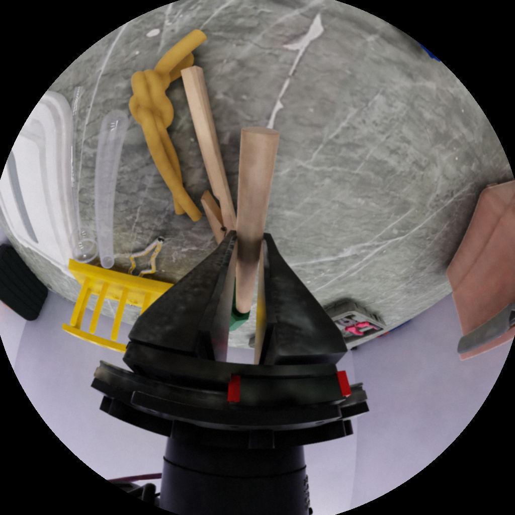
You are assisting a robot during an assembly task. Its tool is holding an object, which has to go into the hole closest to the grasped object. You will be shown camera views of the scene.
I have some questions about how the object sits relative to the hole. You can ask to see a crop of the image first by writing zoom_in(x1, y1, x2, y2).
zoom_in(220, 250, 320, 350)
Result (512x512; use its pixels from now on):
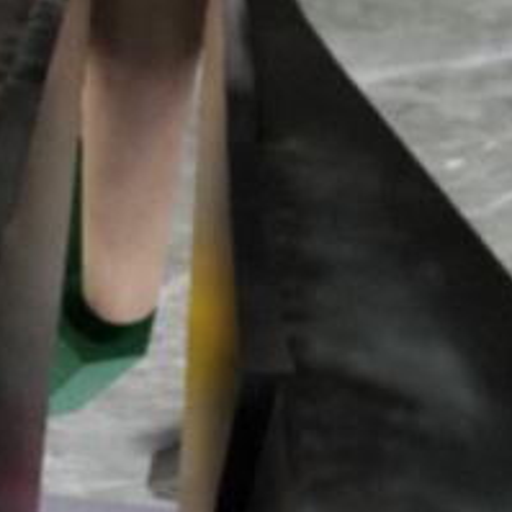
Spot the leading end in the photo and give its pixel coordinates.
(121, 288)
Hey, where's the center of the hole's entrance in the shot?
(101, 306)
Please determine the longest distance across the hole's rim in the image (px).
81
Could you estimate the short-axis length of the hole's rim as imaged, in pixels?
70
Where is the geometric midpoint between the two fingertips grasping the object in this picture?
(146, 8)
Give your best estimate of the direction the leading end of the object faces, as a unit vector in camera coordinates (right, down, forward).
[-0.10, 0.64, 0.77]
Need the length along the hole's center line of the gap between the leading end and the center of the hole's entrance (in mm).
5
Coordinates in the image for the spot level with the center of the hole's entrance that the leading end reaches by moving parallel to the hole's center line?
(112, 298)
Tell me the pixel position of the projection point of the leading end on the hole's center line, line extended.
(110, 296)
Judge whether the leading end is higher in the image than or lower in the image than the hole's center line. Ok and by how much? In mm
2 mm higher
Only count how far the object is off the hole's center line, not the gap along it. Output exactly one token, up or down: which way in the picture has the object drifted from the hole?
up
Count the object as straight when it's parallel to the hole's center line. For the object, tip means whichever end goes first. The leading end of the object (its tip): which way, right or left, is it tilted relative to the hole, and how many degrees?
Right, 18°
